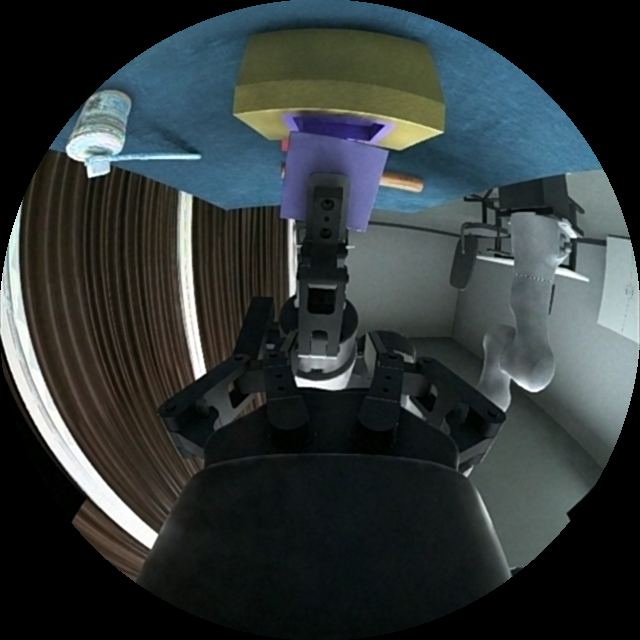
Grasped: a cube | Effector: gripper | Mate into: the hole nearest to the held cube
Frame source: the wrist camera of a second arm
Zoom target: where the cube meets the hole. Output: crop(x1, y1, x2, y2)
crop(290, 10, 530, 250)
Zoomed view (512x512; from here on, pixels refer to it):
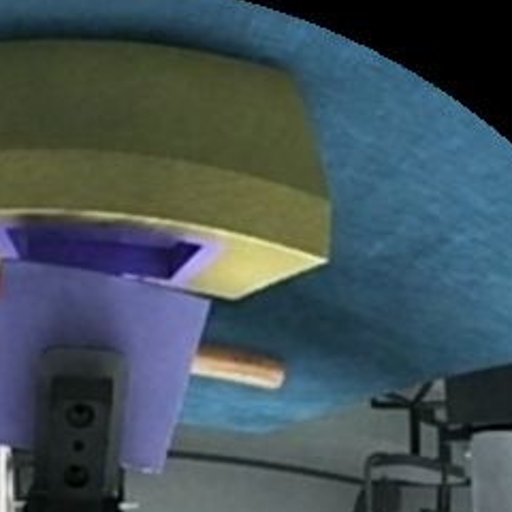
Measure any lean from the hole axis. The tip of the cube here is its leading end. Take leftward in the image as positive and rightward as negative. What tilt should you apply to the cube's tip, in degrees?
7.1°
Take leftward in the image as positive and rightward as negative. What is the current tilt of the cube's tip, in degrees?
-7.1°
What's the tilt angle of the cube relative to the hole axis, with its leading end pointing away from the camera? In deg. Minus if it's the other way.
-11.6
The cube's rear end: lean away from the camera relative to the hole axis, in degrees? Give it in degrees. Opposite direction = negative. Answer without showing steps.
11.6
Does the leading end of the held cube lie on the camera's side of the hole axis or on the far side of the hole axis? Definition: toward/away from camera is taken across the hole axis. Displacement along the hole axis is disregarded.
Camera's side
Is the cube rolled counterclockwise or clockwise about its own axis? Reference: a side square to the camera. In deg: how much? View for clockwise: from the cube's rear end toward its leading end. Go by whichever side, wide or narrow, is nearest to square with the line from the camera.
Clockwise, 2.4 deg
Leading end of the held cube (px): [103, 274]
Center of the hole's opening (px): [100, 254]
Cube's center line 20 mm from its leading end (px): [89, 337]
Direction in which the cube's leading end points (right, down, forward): [0.17, -0.68, -0.71]
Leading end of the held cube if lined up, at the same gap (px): [98, 283]
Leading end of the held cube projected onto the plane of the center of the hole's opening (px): [105, 243]
